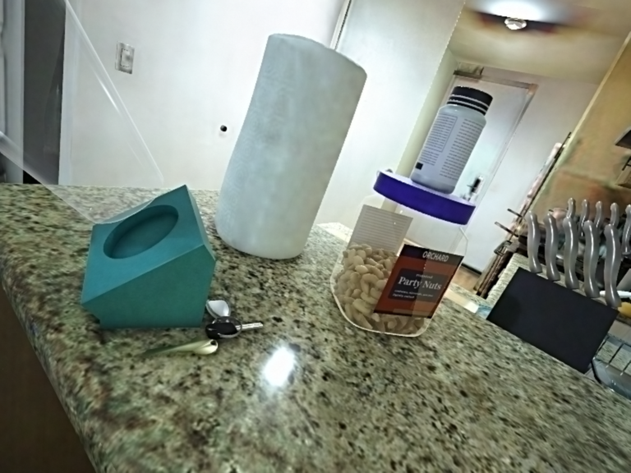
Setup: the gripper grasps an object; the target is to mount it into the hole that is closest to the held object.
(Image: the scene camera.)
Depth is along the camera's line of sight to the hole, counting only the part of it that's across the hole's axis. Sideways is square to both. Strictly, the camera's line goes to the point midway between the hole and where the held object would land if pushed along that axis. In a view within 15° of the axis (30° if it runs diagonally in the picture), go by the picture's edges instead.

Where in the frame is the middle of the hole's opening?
x=141, y=229
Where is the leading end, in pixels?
x=129, y=199
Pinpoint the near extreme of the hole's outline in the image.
x=154, y=245
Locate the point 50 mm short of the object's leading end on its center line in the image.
x=86, y=148
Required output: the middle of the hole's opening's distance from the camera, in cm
32.6 cm
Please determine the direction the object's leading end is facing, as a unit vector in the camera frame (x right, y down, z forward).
[0.25, 0.70, 0.67]
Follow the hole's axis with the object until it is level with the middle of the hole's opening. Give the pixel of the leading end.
x=148, y=223
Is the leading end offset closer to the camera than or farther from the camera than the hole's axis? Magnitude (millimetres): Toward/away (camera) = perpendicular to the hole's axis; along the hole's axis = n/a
farther, 4.1 mm
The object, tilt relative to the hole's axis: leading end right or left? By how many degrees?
right, 1°
